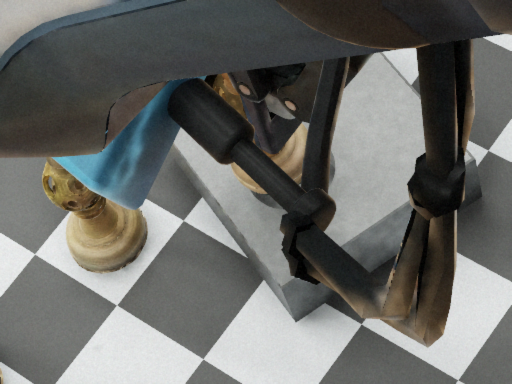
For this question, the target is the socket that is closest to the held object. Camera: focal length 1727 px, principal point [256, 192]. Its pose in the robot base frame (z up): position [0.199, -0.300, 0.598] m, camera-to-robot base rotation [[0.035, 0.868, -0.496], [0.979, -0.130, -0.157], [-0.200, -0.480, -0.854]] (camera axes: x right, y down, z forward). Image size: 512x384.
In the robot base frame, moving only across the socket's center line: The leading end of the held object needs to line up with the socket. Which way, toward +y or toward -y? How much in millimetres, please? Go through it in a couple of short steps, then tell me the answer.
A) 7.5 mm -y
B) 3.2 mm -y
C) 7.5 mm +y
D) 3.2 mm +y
Move to the right ≈ 4.0 mm, along [-0.26, 0.96, 0.00]
Move away from the viewer ≈ 2.4 mm, along [-0.96, -0.26, 0.00]
y: 4.0 × 0.96 + 2.4 × -0.26 = 3.2 mm
=> D

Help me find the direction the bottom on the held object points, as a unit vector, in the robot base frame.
[-0.02, -0.01, -1.00]

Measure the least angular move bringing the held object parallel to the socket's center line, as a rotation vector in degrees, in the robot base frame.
[1, -1, 0]

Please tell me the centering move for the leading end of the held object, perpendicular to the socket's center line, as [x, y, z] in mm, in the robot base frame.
[-3.4, 3.2, 0.0]

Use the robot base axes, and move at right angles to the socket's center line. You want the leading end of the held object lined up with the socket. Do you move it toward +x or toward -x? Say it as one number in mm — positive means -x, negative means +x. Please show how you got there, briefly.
Move to the right ≈ 4.0 mm, along [-0.26, 0.96, 0.00]
Move away from the viewer ≈ 2.4 mm, along [-0.96, -0.26, 0.00]
x: 4.0 × -0.26 + 2.4 × -0.96 = -3.3 mm
=> +3.3

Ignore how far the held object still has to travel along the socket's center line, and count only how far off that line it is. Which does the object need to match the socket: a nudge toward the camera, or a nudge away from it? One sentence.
It needs a nudge away from the camera.

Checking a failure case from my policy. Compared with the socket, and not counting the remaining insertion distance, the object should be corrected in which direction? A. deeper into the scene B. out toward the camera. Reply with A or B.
A

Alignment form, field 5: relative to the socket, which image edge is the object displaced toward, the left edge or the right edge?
Left edge

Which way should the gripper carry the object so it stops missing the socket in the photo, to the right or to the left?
It should carry it to the right.
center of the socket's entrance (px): [290, 170]
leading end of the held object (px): [273, 159]
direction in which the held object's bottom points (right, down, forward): [0.19, 0.46, 0.87]
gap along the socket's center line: 14.3 mm
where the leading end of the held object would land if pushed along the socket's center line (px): [281, 179]
